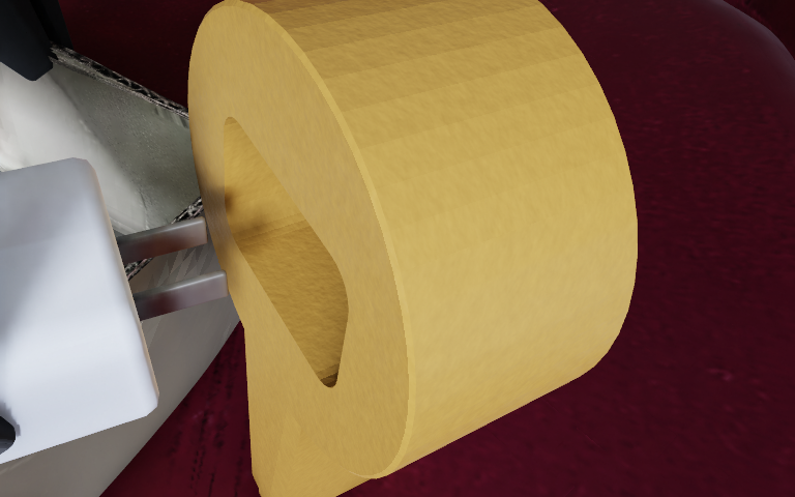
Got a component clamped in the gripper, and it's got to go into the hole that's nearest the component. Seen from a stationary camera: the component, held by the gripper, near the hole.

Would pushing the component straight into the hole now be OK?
Not yet. Swing the component's back end 3° down in the image and 7° toward the camera, pivoting on its leading end. Move the component 3 mm down in the image and 3 mm toward the camera. Then slide it straight in.
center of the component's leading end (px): (216, 255)
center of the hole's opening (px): (277, 251)
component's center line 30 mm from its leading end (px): (28, 305)
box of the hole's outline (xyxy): [223, 100, 353, 403]
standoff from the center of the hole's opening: 10 mm
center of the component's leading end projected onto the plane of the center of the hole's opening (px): (268, 238)
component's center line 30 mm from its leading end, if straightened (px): (29, 314)
